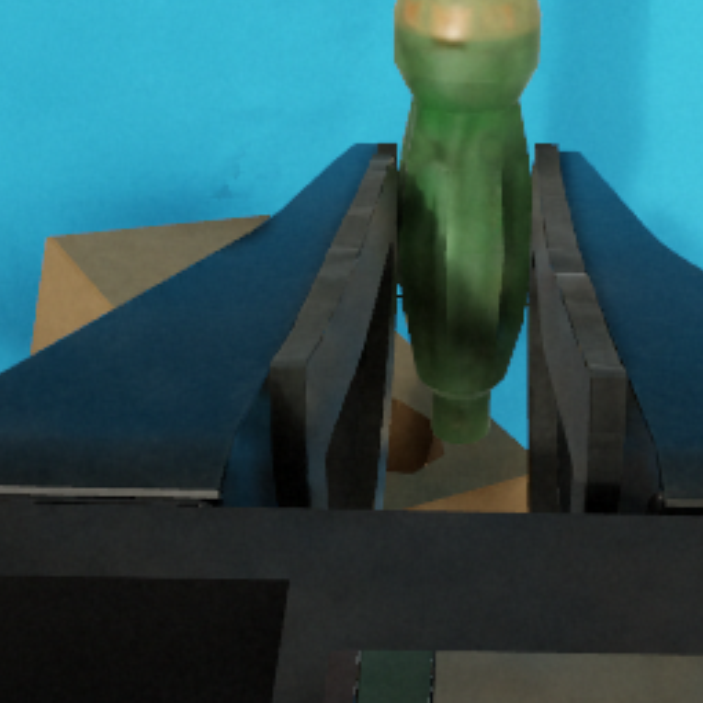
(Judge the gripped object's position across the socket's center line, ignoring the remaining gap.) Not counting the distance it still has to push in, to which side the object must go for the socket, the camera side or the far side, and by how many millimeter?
To the far side, 13 mm.

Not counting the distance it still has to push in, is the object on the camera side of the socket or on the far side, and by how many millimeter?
On the camera side, 13 mm.

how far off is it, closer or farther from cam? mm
closer, 13 mm

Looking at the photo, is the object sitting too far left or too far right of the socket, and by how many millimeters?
Too far right, 10 mm

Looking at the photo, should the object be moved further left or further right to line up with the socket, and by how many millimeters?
Further left, 10 mm

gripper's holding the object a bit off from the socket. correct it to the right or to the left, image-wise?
to the left

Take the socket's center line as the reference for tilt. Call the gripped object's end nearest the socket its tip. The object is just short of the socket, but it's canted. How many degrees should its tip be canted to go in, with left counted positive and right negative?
+12.8°

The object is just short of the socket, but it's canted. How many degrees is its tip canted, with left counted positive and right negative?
-12.8°
